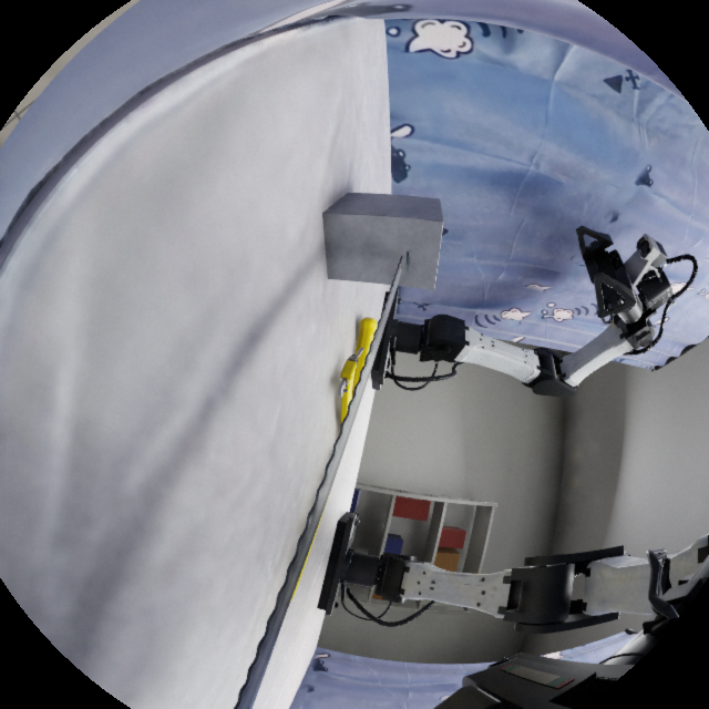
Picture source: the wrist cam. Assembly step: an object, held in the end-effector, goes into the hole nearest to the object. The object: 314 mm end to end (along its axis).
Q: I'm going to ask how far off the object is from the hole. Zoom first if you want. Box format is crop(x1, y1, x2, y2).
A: crop(340, 200, 460, 320)
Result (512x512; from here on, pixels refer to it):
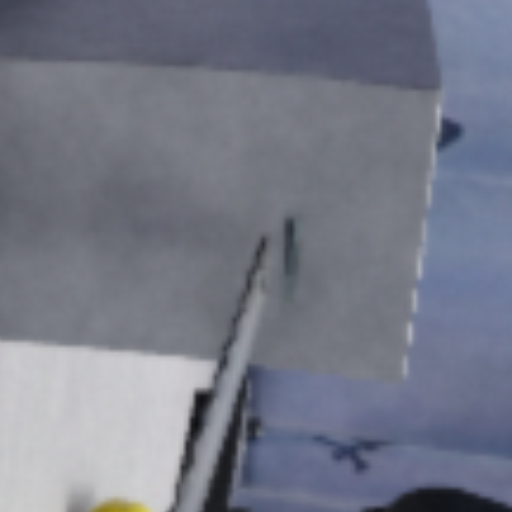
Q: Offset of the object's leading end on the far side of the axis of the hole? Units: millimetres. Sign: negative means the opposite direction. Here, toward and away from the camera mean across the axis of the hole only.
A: -0.4
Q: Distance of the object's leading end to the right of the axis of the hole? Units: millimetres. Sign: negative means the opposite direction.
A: -2.8
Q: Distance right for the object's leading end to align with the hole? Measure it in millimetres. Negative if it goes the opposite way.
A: 2.8
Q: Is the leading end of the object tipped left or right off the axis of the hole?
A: right
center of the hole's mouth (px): (289, 258)
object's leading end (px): (268, 258)
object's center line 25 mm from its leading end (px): (241, 342)
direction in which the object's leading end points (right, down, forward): [0.27, -0.66, 0.70]
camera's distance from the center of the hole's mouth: 17.0 cm
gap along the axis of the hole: 2.1 mm
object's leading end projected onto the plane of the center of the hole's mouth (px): (270, 252)
